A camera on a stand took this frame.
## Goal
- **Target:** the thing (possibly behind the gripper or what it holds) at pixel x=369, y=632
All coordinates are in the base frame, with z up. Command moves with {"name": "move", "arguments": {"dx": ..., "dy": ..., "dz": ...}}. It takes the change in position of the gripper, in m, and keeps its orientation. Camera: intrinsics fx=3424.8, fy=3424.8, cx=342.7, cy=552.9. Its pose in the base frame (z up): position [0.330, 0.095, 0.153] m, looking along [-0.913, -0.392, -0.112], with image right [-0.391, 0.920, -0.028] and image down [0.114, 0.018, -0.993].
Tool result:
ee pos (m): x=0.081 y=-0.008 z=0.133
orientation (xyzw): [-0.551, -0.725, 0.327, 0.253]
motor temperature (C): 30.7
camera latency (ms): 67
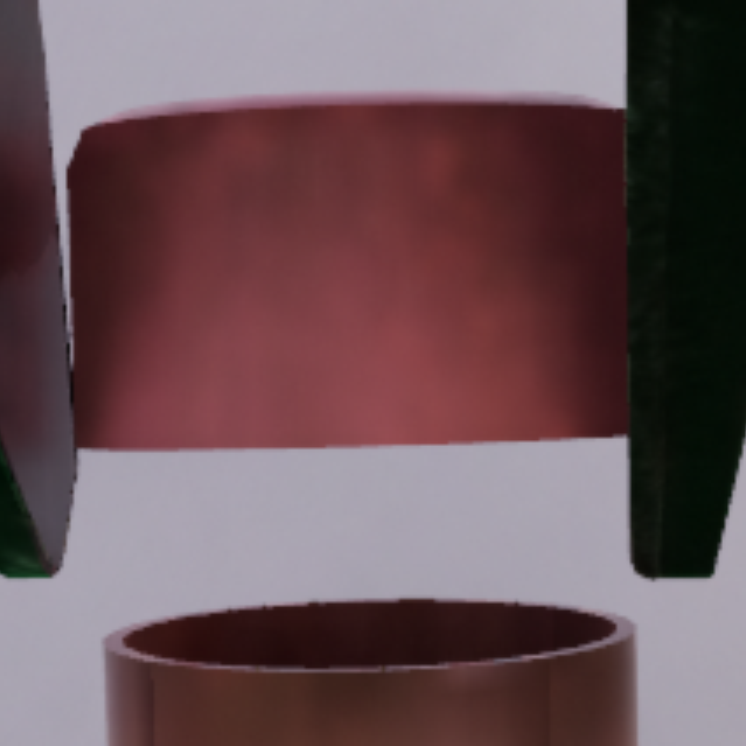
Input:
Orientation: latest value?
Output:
[-0.551, -0.725, 0.327, 0.253]
